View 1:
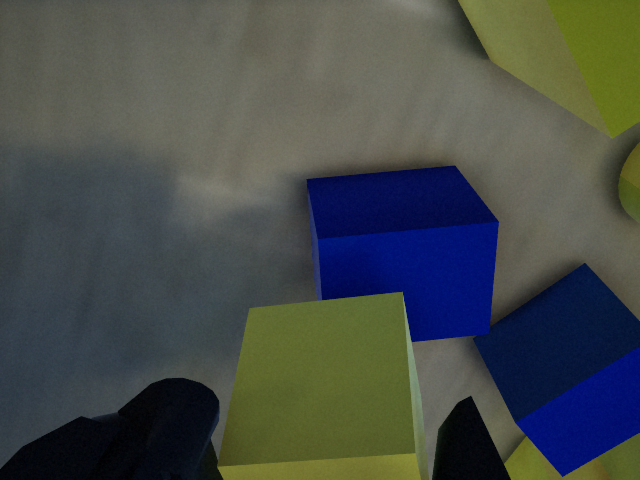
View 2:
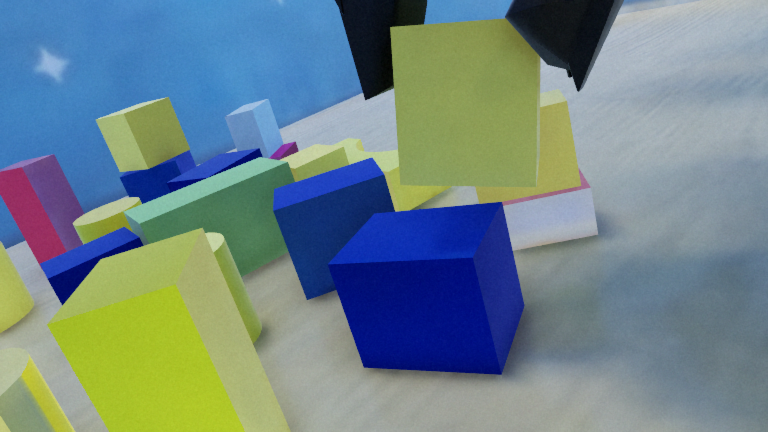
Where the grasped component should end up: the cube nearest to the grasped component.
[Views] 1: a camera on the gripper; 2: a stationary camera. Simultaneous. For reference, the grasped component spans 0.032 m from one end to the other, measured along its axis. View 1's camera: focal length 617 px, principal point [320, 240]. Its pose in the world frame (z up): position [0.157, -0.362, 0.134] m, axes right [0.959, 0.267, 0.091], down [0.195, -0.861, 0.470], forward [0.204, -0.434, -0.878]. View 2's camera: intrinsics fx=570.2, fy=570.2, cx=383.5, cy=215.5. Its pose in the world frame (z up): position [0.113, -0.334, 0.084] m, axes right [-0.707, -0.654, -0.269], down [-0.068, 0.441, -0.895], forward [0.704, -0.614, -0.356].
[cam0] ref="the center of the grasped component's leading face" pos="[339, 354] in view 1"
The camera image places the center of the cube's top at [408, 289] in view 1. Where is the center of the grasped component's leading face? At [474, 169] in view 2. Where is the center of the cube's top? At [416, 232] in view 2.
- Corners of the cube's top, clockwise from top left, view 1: [317, 238], [499, 220], [489, 334], [325, 351]
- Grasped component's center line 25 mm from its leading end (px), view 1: [333, 475]
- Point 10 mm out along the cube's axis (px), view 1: [420, 318]
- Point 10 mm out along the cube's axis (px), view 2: [405, 194]
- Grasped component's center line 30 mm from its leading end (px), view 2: [473, 29]
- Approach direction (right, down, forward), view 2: [0.27, 0.89, 0.36]
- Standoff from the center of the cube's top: 12.0 mm
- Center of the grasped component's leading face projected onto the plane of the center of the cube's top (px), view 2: [485, 217]
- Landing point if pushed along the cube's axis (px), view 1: [332, 317]
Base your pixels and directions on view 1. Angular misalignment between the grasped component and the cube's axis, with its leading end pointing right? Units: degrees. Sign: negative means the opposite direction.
11
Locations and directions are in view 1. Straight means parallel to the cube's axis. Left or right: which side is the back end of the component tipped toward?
Left
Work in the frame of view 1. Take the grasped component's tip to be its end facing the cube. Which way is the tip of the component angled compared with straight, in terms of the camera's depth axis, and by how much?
Toward the camera, 7°
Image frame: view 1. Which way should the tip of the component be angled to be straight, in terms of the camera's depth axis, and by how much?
Away from the camera, 7°
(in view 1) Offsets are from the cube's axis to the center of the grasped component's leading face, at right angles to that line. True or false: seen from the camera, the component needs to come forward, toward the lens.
True
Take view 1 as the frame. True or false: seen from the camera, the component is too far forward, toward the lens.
False
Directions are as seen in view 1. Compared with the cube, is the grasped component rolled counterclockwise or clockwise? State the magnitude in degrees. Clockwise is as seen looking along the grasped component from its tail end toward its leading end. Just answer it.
Counterclockwise, 9°
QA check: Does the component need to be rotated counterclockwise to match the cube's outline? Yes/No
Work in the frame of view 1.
No
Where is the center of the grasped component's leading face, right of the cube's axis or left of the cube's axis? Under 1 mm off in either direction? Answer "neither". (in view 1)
Left
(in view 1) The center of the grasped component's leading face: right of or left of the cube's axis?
Left
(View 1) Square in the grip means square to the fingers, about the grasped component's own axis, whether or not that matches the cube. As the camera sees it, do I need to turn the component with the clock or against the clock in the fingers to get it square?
with
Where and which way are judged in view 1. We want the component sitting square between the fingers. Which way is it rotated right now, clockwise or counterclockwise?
Right now it's rotated counterclockwise, by 6°.
